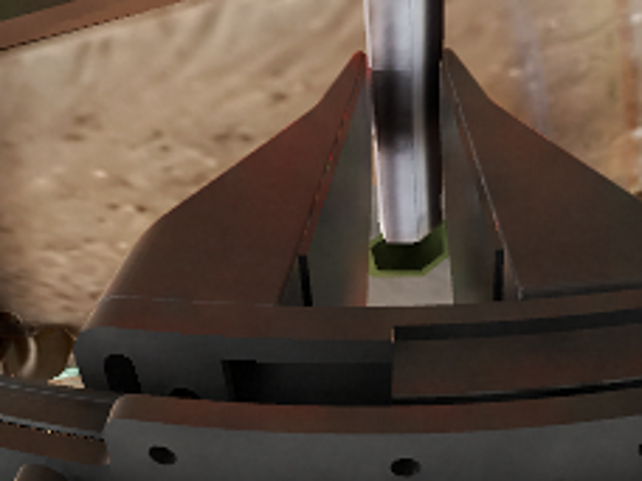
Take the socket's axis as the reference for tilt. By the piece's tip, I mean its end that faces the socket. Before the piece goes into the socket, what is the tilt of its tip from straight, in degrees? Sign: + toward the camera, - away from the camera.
-4°

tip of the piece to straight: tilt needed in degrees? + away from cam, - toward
-4°

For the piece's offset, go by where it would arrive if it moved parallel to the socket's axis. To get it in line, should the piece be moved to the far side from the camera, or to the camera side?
To the camera side, 3.4 mm.
